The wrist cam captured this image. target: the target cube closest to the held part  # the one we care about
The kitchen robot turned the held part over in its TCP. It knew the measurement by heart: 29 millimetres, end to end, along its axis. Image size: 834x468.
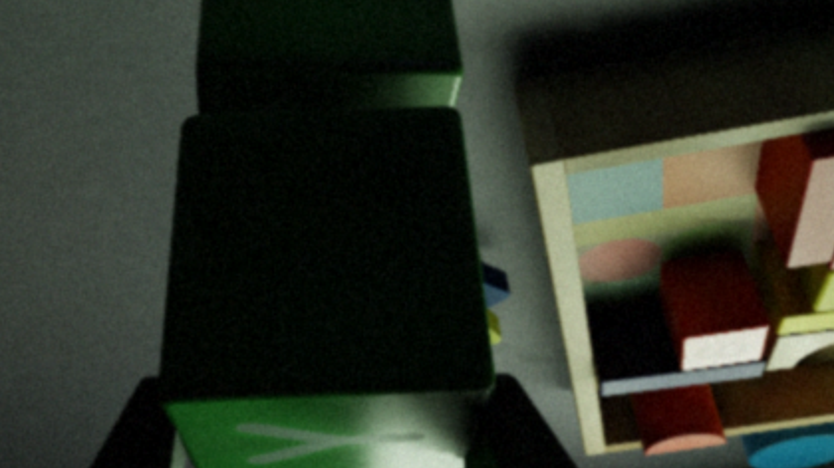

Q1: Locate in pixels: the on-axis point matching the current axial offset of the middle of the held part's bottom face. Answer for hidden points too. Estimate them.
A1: [325, 175]
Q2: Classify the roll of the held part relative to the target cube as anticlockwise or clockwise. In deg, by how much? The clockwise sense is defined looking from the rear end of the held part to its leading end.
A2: anticlockwise, 5 degrees
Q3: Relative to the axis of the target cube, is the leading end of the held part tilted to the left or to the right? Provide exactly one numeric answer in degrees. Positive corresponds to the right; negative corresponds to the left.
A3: 0
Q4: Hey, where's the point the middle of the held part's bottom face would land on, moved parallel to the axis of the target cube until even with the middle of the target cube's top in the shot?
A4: [324, 149]
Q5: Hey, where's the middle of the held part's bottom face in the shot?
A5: [325, 177]
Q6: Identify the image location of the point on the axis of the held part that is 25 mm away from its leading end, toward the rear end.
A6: [330, 397]
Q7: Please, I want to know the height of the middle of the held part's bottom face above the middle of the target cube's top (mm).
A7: 3.9 mm
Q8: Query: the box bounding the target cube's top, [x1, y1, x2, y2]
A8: [192, 64, 468, 215]
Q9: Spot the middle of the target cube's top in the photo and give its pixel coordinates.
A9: [324, 148]
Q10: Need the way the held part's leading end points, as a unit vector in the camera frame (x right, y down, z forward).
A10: [-0.05, -0.79, 0.61]
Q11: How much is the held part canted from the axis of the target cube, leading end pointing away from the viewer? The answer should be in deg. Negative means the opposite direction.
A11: -4
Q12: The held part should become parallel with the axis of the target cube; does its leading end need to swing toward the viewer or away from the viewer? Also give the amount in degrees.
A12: away, 4 degrees
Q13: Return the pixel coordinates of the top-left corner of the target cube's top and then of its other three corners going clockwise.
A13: [192, 64], [468, 69], [430, 215], [202, 215]
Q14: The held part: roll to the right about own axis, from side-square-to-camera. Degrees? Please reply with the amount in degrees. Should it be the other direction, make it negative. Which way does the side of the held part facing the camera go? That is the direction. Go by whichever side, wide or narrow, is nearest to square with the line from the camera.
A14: -1
